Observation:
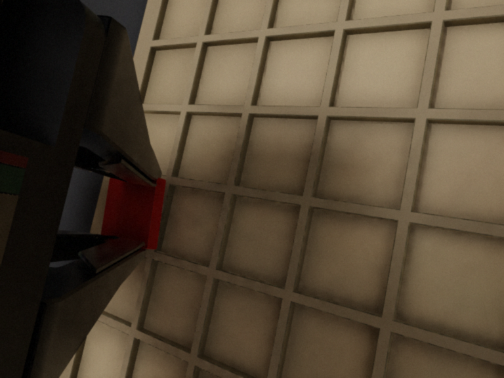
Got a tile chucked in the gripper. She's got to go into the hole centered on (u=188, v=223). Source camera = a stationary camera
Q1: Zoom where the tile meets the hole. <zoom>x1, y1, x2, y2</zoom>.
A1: <zoom>80, 120, 310, 350</zoom>
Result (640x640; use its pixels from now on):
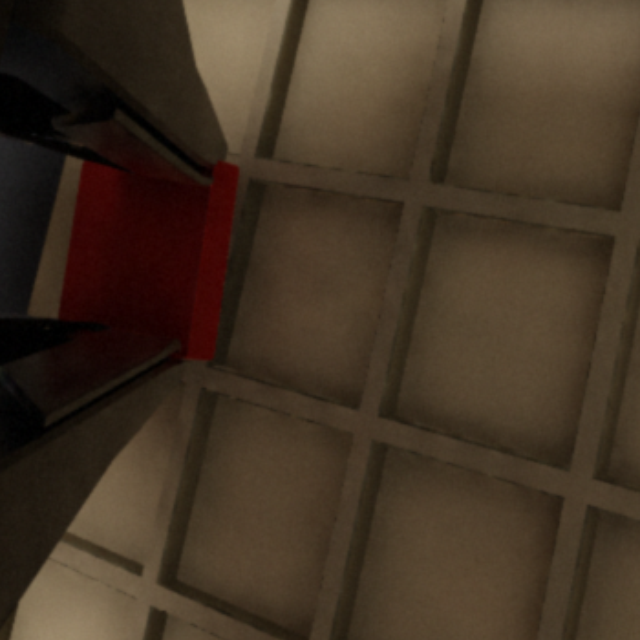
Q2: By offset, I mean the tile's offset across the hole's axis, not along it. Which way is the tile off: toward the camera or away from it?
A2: Away from the camera, 17 mm.
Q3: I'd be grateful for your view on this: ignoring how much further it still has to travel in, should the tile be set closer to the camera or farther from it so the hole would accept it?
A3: closer
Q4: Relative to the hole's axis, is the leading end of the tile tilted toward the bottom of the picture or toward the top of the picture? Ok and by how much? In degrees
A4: 1° up
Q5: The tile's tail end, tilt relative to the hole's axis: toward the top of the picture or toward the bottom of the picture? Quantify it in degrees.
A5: 1° down
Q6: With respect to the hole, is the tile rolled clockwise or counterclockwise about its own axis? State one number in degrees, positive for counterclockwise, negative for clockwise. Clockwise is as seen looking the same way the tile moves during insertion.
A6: 7
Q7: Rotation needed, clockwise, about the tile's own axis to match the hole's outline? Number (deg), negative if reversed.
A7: 7
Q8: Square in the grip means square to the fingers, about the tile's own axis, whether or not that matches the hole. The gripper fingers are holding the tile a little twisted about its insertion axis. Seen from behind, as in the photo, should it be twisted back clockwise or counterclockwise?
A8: Clockwise
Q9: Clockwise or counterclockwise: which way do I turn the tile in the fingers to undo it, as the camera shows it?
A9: clockwise
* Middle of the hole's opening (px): [301, 287]
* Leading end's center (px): [159, 258]
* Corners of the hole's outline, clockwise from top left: [250, 178], [403, 203], [358, 409], [207, 365]
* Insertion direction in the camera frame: [0.50, 0.19, 0.85]
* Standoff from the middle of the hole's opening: 10 mm
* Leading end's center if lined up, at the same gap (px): [252, 278]
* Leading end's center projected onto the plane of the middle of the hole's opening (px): [211, 267]
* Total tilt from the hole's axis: 1°
